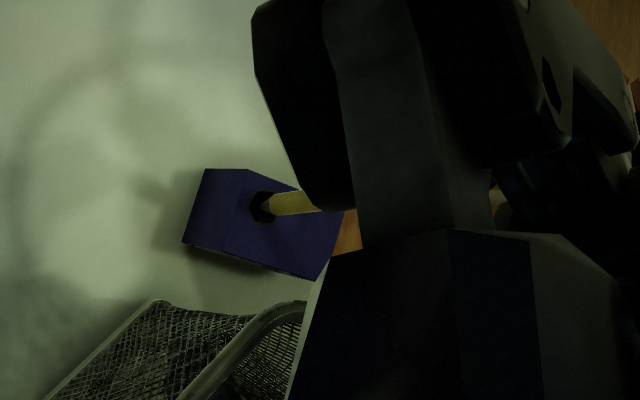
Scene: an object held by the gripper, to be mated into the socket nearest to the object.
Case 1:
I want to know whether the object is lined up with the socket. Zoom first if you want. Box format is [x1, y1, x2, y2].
[210, 150, 310, 250]
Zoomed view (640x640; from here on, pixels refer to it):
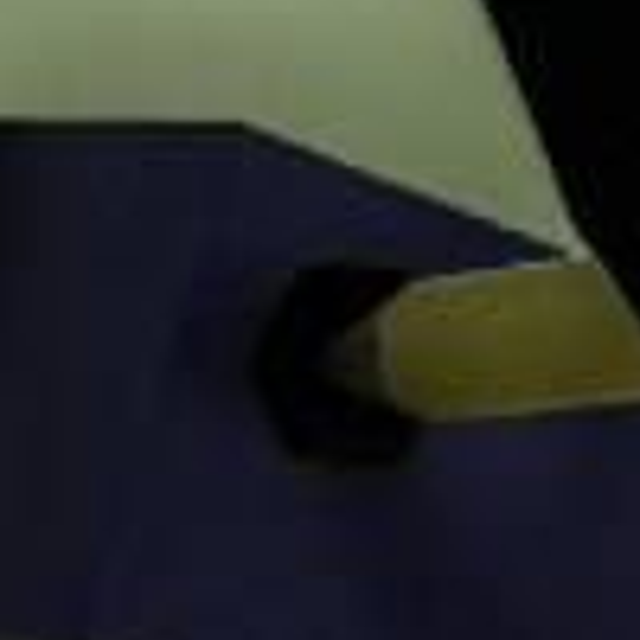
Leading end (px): [313, 366]
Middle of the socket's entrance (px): [351, 368]
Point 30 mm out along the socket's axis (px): [629, 396]
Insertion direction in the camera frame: [-0.55, -0.04, 0.84]
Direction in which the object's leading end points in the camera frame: [-0.65, 0.08, 0.75]
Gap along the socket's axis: 1 mm
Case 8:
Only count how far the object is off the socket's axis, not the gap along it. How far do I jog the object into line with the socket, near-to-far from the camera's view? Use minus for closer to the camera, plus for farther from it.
+3 mm
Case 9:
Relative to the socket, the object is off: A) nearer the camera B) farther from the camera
A
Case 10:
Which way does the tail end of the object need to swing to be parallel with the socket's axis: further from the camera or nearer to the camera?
Nearer
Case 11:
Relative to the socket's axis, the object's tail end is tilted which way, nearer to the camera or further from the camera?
Further
